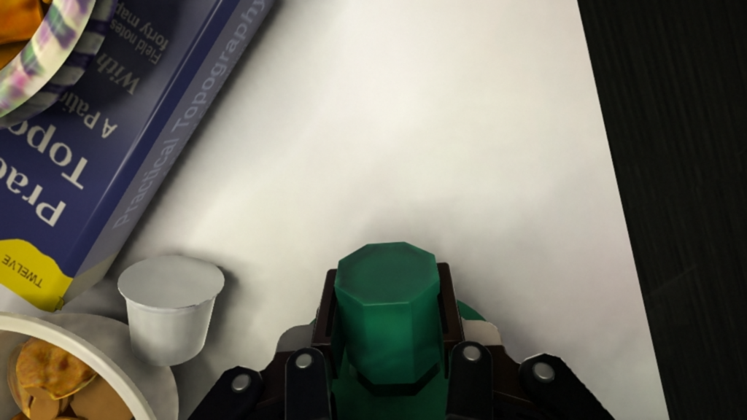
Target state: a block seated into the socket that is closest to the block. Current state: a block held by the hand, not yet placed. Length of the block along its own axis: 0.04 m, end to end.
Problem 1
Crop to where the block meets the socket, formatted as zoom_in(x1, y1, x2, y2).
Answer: zoom_in(290, 160, 520, 390)
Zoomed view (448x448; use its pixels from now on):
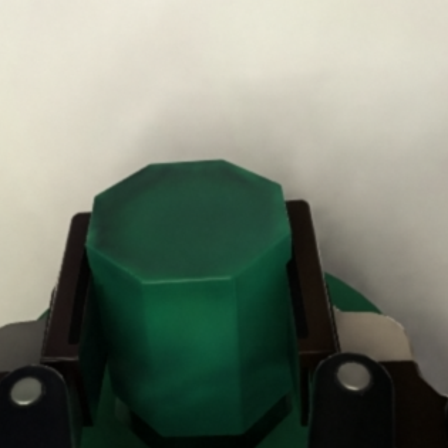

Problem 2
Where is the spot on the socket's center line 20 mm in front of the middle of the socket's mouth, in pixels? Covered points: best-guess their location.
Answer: x=194, y=316

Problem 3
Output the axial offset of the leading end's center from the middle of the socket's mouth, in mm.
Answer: 9.7 mm

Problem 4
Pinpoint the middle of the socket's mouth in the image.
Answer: x=201, y=383

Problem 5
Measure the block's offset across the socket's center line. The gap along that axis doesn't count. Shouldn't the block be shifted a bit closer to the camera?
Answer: No

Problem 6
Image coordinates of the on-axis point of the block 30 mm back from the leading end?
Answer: x=189, y=251

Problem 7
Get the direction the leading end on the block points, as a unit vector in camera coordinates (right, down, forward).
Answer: [0.10, 0.89, 0.45]

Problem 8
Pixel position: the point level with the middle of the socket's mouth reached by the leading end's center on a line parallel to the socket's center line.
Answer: x=204, y=394

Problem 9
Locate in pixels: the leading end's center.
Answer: x=200, y=362
